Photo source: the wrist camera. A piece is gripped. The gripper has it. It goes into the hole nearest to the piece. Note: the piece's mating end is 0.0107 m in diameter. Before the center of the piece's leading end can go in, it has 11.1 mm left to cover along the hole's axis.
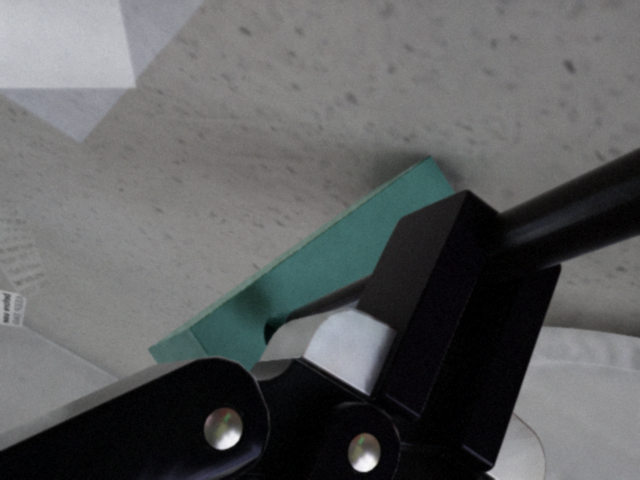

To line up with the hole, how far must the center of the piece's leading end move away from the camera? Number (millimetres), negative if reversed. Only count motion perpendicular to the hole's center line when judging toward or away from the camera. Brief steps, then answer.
Leading end at (300, 330), hole at (286, 335)
Gap along the axis ≈ 11.1 mm
Pushed straight in, it lands at (279, 338)
Its miss has a component of 7.8 px closer to the camera
Scale that way ≈ 3.34 px/mm
Offset = 7.8 / 3.34 = 2.3 mm
=> +2.3

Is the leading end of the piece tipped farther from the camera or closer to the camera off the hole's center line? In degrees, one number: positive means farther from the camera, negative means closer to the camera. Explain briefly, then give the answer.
Leading end at (300, 330)
50 mm back along its center line: (426, 279)
If it were straight, that would be at (430, 284)
The difference has a component of 2.5 px closer to the camera
At about 4.0 px/mm, that's 2.5 / 4.0 = 0.6 mm
Its back end leans asin(0.6 / 50) = 1° that way, so its leading end points farther from the camera
=> +1

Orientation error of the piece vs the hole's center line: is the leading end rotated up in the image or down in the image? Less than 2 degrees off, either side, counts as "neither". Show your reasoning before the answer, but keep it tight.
Leading end at (300, 330)
50 mm back along its center line: (426, 279)
If it were straight, that would be at (430, 284)
The difference has a component of 5.7 px up in the image
At about 5.43 px/mm, that's 5.7 / 5.43 = 1.0 mm
Its back end leans asin(1.0 / 50) = 1° that way, so its leading end points down in the image
=> neither

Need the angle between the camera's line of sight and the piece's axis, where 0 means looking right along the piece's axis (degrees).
30 degrees

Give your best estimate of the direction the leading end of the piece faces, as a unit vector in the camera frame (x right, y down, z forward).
[-0.49, 0.30, 0.82]

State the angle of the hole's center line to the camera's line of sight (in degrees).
30 degrees
